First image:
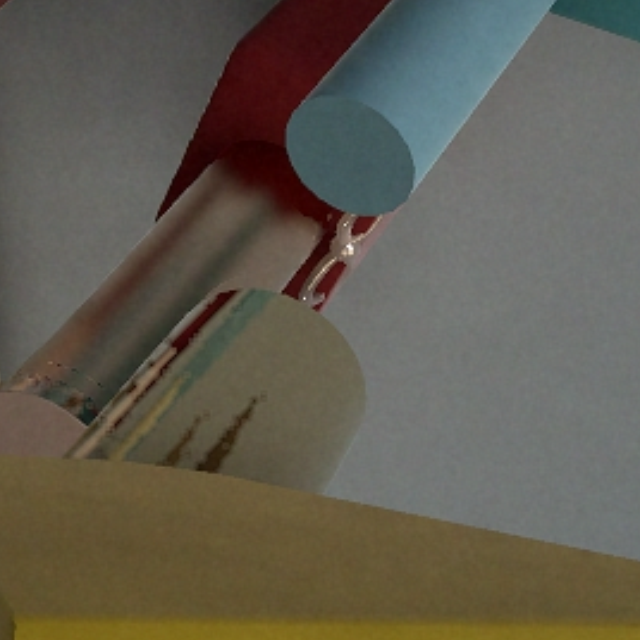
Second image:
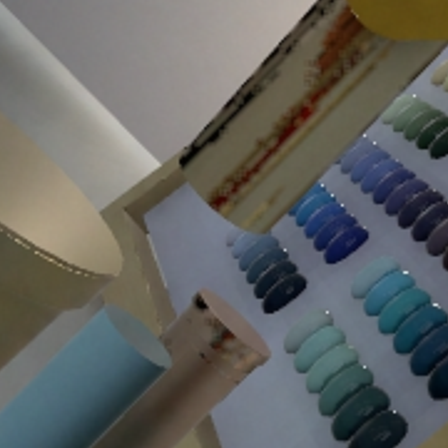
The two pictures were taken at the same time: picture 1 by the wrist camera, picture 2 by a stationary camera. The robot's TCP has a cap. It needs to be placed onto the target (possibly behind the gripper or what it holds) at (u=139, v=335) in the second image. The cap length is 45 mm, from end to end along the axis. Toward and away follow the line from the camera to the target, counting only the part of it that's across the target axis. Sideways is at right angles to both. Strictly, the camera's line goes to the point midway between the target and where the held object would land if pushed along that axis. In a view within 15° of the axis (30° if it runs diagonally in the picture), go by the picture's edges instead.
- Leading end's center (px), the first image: [266, 381]
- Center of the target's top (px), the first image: [349, 156]
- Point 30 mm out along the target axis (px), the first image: [105, 456]
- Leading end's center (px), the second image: [225, 193]
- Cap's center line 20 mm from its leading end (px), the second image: [349, 58]
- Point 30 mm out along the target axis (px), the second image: [343, 131]
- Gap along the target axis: 16 mm
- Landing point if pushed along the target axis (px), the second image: [116, 301]
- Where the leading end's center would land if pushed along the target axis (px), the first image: [382, 228]

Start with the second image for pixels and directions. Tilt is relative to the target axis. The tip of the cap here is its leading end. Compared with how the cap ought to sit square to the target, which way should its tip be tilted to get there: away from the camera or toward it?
Toward it

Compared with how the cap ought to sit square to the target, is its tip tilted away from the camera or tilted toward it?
Away from the camera

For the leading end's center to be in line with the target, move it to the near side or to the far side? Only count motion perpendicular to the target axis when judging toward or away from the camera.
Near side

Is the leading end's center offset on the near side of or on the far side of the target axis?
Far side

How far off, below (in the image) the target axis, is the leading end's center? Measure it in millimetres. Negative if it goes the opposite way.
-4

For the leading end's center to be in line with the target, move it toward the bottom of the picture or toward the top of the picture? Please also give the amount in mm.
Down, 4 mm
